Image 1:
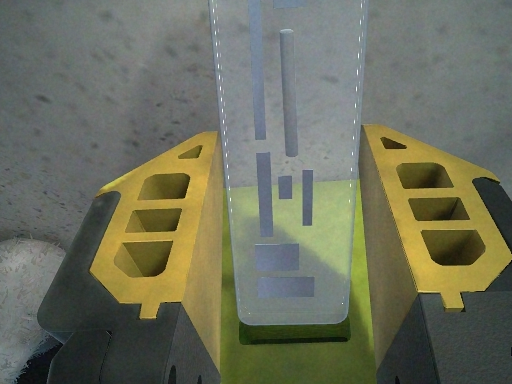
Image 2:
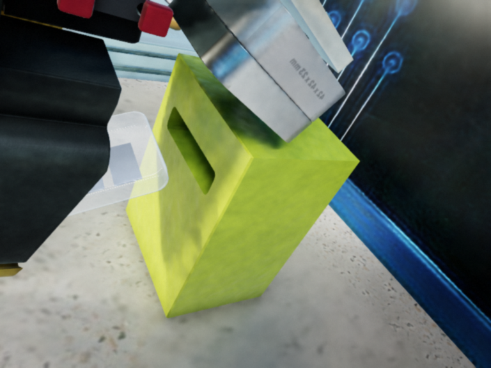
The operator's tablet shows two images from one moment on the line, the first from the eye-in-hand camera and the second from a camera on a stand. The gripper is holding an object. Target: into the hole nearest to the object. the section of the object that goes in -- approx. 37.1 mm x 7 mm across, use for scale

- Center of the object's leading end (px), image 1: (292, 318)
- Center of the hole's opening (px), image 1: (293, 329)
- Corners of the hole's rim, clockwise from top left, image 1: (239, 317), (348, 313), (351, 341), (238, 345)
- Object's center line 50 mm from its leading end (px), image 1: (290, 197)
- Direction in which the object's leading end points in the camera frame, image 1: [0.05, 0.84, 0.54]
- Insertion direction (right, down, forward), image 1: [0.13, 0.53, 0.84]
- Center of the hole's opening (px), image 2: (188, 148)
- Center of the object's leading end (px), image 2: (157, 145)
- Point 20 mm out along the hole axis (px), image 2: (135, 145)
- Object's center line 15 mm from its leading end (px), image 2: (112, 156)
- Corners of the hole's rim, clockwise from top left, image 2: (173, 104), (216, 174), (205, 197), (166, 126)
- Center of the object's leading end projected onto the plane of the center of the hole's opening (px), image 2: (188, 146)
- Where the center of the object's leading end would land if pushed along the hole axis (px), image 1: (295, 330)

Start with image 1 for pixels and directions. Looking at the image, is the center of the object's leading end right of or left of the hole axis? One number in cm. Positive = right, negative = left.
0.03

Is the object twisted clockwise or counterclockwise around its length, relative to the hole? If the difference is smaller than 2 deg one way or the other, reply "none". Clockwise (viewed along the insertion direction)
none

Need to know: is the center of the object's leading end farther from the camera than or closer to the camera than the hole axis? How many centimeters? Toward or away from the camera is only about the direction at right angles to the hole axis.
Closer, 0.04 cm

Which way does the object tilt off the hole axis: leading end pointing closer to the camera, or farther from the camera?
Closer

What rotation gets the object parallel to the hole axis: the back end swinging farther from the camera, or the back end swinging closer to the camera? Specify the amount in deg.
Closer, 24 deg

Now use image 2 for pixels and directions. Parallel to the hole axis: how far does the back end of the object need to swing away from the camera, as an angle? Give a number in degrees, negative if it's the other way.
-18

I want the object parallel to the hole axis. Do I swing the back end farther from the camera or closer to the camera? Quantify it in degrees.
Closer, 18 deg
